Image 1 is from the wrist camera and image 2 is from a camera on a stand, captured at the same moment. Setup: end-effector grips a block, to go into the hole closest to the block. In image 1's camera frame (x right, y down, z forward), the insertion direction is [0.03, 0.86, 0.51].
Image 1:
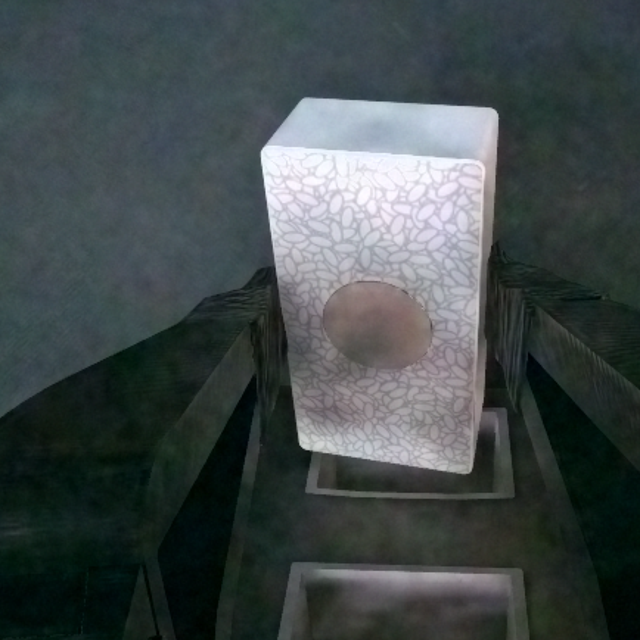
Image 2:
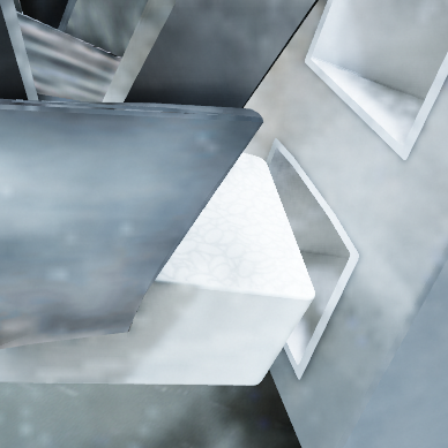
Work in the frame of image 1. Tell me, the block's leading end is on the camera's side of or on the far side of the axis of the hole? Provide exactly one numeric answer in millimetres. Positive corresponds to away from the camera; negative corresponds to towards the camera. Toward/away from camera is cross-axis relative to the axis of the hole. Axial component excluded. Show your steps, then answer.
Image 1: leading end at [394, 425], hole at [411, 449]
Image 2: leading end at [265, 264], hole at [286, 245]
Let g be the gap along the axis, d the offset away from image 1's camera, and s the offset to the right in image 1
s ≈ -3.4 mm
In image 1 it looks 4.9 mm out along the axis: 0.68 g + 0.73 d + 0.01 s = 4.9
In image 2 it looks 3.8 mm across the axis (down is positive): 0.9 d - 0.44 s = 3.8
Solving: g = 4.5 mm, d = 2.6 mm
Final answer: 2.6
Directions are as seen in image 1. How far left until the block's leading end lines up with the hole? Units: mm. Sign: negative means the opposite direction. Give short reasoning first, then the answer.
Leading end at [394, 425], hole at [411, 449]
Gap along the axis ≈ 4.5 mm
Pushed straight in, it lands at [395, 440]
Its miss has a component of 15.7 px left
Scale that way ≈ 4.64 px/mm
Offset = 15.7 / 4.64 = 3.4 mm
Final answer: -3.4
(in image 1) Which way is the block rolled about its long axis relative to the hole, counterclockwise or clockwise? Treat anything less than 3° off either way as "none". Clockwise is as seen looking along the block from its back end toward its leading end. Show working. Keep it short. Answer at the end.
Across its leading end, its midline runs from [314, 414] to [477, 437]
Matched to the hole, that would run from [311, 424] to [478, 427]
So it's rolled about 9° clockwise
Final answer: clockwise
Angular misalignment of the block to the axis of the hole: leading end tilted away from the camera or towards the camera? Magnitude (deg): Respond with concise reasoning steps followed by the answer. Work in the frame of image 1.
If it were straight, the block would be seen about 45° from end-on
It's seen about 44° from end-on
Its back end leans 45 - 44 = 1° towards the camera, so its leading end points away from the camera
Final answer: 1° away
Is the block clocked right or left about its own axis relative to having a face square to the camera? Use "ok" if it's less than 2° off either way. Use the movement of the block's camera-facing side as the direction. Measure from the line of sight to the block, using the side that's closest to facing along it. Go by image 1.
left
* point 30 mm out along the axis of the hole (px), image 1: [408, 339]
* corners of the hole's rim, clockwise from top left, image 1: [329, 409], [497, 411], [504, 495], [315, 490]
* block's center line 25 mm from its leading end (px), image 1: [390, 335]
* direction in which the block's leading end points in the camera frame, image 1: [0.03, 0.85, 0.53]
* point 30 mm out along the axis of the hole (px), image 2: [107, 219]
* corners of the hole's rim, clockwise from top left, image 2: [277, 144], [352, 251], [297, 366], [239, 242]
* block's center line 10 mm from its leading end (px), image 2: [209, 256]
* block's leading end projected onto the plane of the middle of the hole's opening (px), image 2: [288, 267]
